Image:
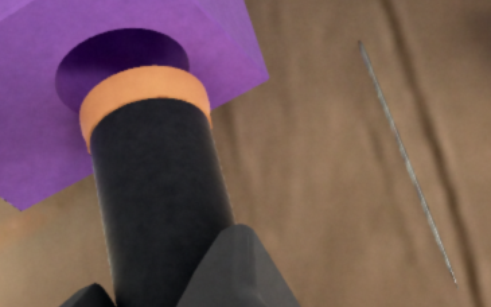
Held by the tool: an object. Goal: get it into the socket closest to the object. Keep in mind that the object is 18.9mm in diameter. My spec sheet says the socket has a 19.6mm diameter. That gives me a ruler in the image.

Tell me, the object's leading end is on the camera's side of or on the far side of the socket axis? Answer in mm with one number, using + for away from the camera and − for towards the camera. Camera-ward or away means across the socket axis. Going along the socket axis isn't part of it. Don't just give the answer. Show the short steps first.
Leading end at (142, 106), socket at (122, 76)
Gap along the axis ≈ 1.8 mm
Pushed straight in, it lands at (141, 98)
Its miss has a component of 24.9 px away from the camera
Scale that way ≈ 4.47 px/mm
Offset = 24.9 / 4.47 = 5.6 mm
Answer: +5.6
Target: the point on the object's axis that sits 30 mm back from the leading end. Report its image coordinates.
(182, 285)
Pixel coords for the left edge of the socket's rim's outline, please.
(55, 90)
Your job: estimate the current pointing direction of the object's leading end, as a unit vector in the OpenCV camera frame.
[-0.12, -0.73, 0.67]
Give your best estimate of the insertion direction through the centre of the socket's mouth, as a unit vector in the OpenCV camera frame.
[-0.11, -0.73, 0.68]
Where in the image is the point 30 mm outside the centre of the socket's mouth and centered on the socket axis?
(157, 252)
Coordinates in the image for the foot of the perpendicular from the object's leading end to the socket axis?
(124, 85)
